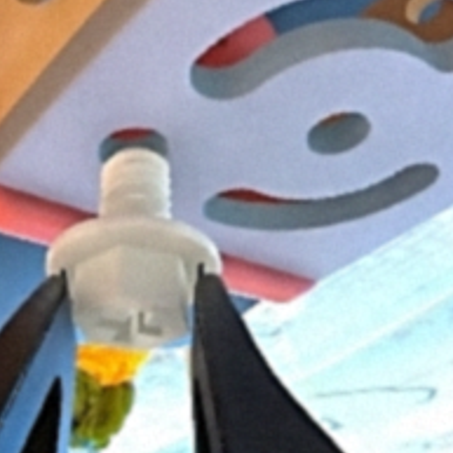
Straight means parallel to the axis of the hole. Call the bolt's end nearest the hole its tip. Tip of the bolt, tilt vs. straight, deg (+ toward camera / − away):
-6°
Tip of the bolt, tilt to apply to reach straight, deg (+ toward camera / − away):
6°
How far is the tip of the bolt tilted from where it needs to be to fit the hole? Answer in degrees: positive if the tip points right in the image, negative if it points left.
+6°
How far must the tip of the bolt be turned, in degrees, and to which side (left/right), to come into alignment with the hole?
6 degrees, left
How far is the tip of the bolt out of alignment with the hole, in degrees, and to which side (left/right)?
6 degrees, right
